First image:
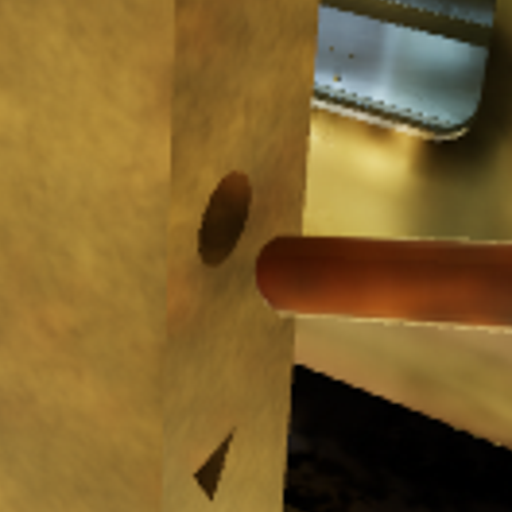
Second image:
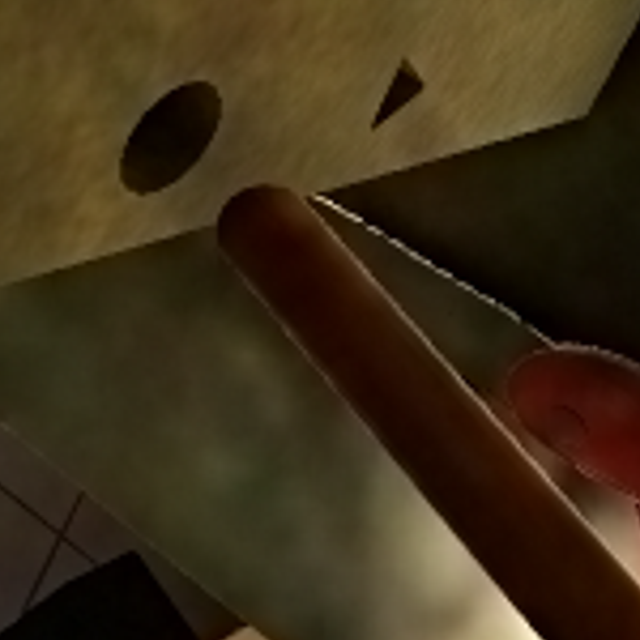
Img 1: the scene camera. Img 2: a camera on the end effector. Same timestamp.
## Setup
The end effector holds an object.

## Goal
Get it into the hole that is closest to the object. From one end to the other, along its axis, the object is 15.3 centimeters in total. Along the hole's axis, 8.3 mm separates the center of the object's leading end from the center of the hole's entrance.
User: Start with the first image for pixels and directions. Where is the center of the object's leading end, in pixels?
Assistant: (271,272)
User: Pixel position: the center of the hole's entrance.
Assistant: (225,218)
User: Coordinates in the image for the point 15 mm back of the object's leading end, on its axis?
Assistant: (382,277)
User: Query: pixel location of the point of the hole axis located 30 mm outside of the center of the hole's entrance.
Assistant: (453,299)
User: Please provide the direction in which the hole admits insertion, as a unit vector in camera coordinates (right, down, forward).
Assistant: [-0.89, -0.22, 0.41]
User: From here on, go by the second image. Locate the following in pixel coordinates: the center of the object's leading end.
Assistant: (251,214)
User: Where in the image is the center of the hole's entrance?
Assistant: (171,138)
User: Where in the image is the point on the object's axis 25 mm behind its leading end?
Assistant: (404,396)
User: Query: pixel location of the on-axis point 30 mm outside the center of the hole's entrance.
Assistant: (433,336)
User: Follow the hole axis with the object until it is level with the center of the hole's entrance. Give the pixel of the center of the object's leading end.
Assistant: (182,161)
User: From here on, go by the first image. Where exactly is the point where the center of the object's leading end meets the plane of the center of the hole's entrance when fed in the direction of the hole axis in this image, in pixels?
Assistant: (211,250)
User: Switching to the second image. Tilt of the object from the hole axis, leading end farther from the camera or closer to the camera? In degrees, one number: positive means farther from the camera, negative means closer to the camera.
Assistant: 16
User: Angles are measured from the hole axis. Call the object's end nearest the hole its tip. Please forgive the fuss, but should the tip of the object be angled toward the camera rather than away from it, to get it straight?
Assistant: Yes
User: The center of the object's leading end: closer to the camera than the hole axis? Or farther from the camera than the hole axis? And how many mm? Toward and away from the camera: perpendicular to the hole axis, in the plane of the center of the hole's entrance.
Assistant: 4.0 mm farther
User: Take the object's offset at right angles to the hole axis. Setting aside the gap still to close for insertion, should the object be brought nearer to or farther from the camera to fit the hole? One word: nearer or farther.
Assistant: nearer
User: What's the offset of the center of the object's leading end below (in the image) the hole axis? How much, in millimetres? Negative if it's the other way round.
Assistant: 1.1
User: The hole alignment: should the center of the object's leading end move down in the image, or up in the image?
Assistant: up
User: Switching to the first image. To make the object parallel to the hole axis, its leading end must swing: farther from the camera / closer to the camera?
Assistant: closer
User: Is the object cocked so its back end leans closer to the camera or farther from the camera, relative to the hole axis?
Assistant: closer
